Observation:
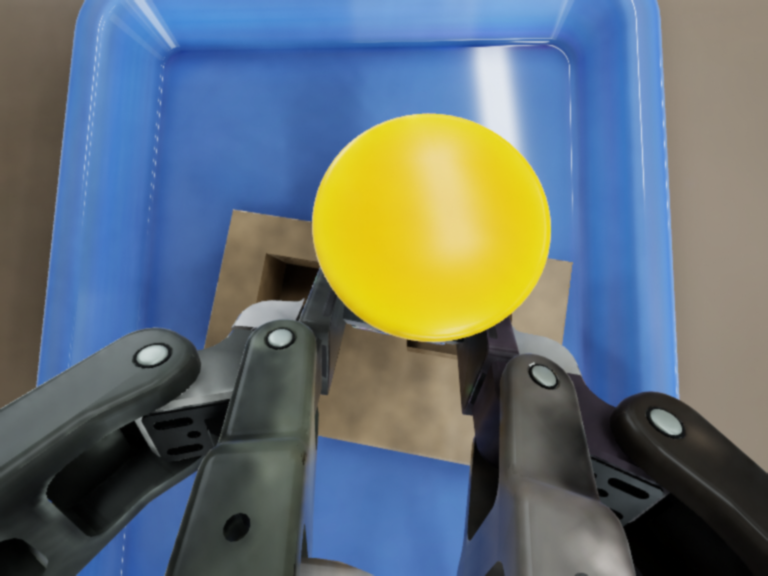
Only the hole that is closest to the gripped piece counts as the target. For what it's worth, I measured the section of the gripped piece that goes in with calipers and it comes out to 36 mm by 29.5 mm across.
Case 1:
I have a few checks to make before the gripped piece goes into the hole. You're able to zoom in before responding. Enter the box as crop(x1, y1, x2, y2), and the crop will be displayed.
crop(260, 90, 620, 450)
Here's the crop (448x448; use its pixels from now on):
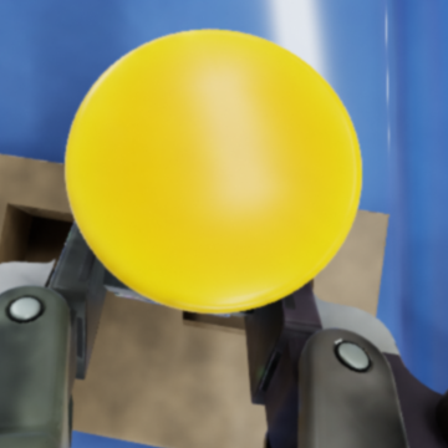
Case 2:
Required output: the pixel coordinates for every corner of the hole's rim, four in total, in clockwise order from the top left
(192, 217), (320, 238), (305, 346), (175, 323)
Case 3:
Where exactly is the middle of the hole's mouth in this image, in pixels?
(247, 280)
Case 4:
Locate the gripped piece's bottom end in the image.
(179, 259)
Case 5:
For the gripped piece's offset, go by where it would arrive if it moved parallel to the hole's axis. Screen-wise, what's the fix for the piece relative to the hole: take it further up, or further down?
Take it further down on the screen.
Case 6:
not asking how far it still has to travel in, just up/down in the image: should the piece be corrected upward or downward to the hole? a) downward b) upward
a
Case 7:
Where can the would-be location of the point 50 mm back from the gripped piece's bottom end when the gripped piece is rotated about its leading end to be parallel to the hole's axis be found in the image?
(180, 242)
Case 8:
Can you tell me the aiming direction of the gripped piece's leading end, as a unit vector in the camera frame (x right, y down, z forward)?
[0.00, 0.19, 0.98]
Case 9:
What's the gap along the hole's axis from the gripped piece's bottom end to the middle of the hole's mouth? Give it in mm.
Can't tell exactly when looking along the axis: roughly 6 to 21 mm. A side view would settle it.
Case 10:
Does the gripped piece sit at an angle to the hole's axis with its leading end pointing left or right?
left
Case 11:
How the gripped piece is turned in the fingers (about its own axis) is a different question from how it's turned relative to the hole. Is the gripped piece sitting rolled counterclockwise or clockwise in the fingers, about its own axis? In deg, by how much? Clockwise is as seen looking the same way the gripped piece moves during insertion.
clockwise, 3.5 degrees
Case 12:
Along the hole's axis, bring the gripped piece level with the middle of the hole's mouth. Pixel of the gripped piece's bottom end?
(179, 261)
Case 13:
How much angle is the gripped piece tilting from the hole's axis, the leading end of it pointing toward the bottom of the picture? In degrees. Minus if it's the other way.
5.8
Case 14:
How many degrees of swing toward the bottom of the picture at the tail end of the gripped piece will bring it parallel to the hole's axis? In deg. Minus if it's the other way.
5.8
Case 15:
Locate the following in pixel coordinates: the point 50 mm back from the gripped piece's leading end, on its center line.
(194, 215)
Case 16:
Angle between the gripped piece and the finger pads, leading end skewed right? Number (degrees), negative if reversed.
0.5
